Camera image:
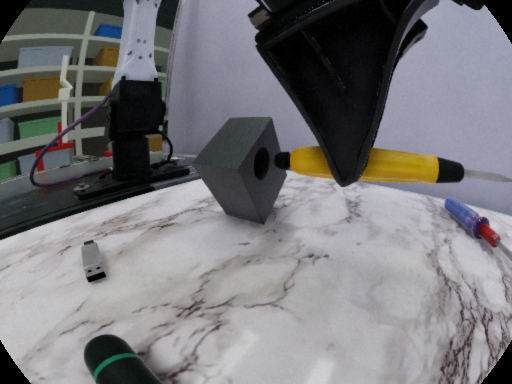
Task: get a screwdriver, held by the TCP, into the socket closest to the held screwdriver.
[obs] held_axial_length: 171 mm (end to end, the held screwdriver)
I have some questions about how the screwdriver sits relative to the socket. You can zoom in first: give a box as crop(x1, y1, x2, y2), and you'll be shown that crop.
crop(240, 100, 340, 200)
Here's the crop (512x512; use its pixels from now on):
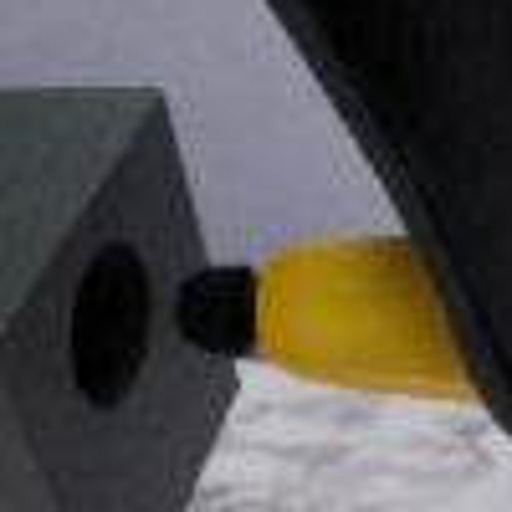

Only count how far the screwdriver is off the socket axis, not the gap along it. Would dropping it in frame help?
Yes

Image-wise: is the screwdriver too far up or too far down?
Too far up

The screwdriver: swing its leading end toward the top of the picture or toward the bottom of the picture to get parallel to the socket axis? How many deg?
Up, 5°

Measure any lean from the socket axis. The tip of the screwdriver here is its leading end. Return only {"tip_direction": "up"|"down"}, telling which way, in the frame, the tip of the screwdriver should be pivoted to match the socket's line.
{"tip_direction": "up"}
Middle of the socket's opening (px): x=113, y=325
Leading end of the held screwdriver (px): x=184, y=310
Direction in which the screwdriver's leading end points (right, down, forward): [-0.86, -0.08, 0.51]
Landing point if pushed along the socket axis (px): x=114, y=303
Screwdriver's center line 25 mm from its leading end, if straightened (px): x=367, y=332
